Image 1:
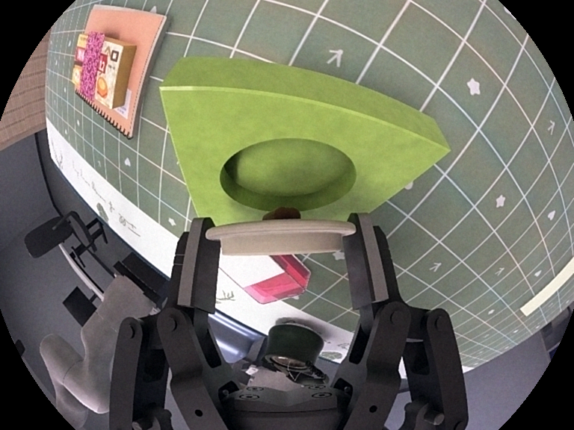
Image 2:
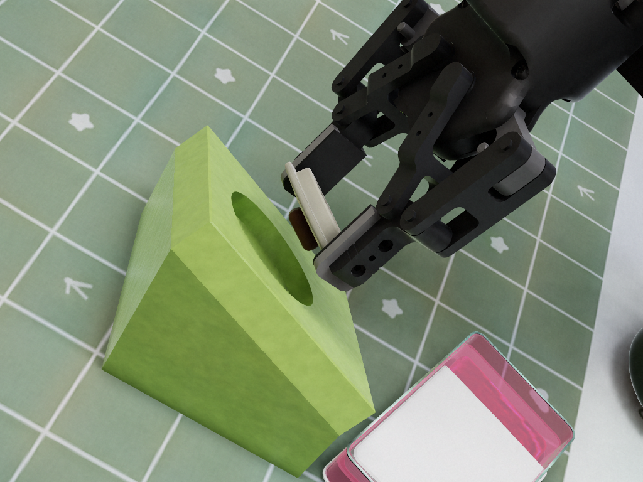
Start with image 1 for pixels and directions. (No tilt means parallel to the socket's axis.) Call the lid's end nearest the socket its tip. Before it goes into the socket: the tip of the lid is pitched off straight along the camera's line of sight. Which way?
Toward the lens

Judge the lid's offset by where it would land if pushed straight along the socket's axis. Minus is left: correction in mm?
4.0 mm

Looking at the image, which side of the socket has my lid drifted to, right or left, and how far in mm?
Left, 4.0 mm

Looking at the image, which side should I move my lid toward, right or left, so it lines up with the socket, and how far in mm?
Right, 4.0 mm

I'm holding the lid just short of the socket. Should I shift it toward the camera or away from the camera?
I should shift it away from the camera.
